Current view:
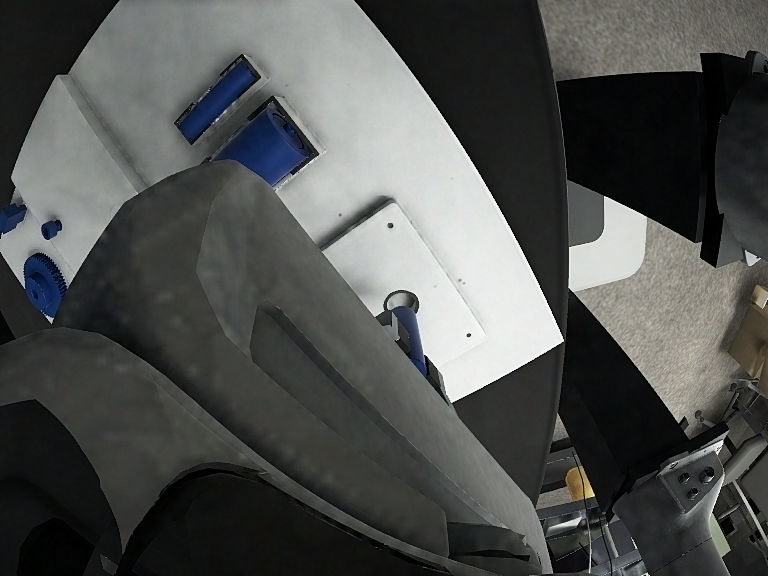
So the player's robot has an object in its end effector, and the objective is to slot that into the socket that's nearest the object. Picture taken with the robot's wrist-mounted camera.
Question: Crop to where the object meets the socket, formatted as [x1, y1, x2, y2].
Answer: [350, 260, 450, 360]
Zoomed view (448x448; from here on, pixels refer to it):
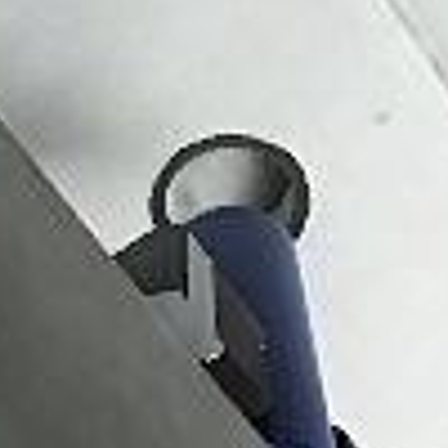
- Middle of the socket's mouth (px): x=230, y=204
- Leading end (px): x=231, y=263
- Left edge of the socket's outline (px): x=165, y=210
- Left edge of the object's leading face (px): x=165, y=269
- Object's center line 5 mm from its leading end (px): x=233, y=282
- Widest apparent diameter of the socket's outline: 130 px
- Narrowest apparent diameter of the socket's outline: 111 px
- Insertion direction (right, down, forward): [0.00, -0.46, 0.89]
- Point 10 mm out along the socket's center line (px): x=233, y=243
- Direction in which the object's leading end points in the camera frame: [-0.01, -0.39, 0.92]
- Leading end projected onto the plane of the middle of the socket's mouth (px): x=224, y=175
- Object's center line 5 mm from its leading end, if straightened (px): x=233, y=285
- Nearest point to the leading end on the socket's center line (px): x=238, y=294
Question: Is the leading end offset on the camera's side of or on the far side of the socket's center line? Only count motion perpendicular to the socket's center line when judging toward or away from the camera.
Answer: Camera's side
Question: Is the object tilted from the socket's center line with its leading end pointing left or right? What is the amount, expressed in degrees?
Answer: 0.9° left
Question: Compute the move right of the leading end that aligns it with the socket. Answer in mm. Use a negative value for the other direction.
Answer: +0.5
